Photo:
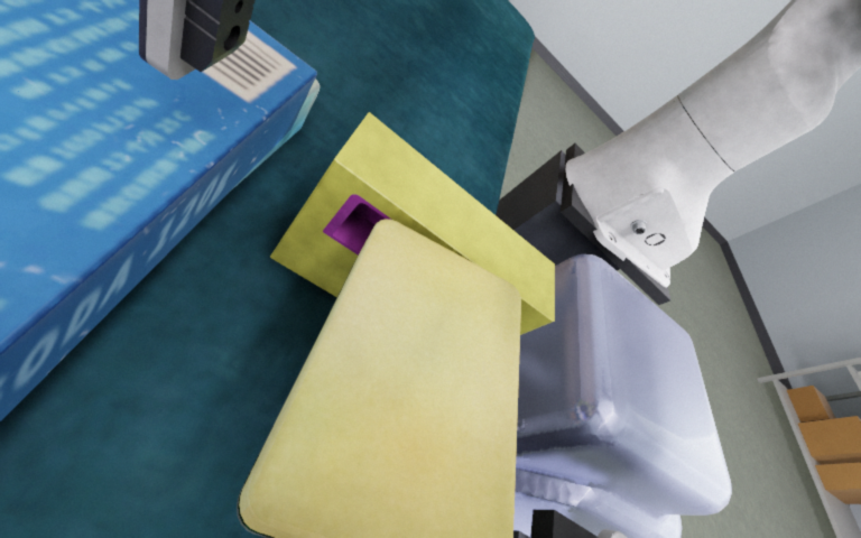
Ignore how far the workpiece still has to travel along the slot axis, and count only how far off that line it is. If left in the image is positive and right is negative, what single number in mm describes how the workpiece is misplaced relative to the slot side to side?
-14 mm
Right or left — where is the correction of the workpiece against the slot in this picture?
Left
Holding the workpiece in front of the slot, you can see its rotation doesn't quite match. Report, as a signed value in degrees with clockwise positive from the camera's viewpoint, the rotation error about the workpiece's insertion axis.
-10 degrees
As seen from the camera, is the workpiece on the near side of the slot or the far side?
near
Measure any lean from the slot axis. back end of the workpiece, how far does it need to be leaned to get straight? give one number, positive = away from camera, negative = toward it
+3°
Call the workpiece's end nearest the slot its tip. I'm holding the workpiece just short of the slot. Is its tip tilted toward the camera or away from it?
Away from the camera.
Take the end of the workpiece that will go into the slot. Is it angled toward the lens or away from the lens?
Away from the lens
